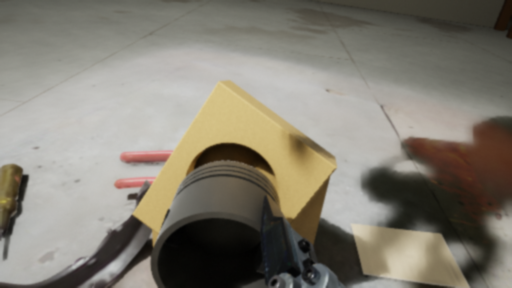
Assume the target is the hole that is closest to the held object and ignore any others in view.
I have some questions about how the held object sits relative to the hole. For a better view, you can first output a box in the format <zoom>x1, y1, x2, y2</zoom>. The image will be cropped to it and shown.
<zoom>140, 88, 340, 288</zoom>
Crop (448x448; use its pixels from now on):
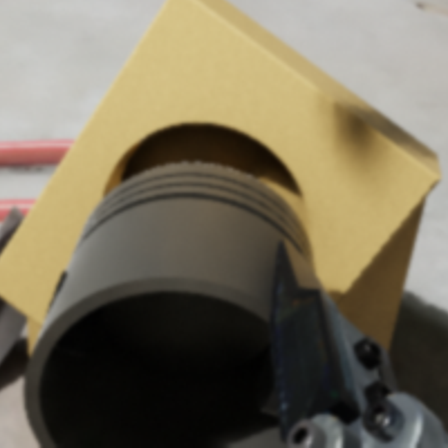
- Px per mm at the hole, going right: 3.3
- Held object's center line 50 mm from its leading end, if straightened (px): (133, 361)
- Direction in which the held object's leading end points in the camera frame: [0.01, -0.39, 0.92]
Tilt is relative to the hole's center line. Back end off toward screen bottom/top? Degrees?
Toward screen bottom, 11°
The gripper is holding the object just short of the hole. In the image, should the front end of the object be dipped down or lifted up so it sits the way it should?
down
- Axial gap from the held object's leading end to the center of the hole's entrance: 25.9 mm
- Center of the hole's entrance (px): (202, 227)
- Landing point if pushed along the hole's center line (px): (218, 234)
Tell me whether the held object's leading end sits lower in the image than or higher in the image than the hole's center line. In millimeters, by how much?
Lower, 1.8 mm
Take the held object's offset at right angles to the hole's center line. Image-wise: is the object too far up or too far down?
Too far down
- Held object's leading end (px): (196, 267)
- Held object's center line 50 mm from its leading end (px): (176, 405)
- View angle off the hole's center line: 24°
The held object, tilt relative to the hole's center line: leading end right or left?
Left
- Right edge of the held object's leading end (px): (314, 264)
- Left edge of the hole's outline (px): (100, 221)
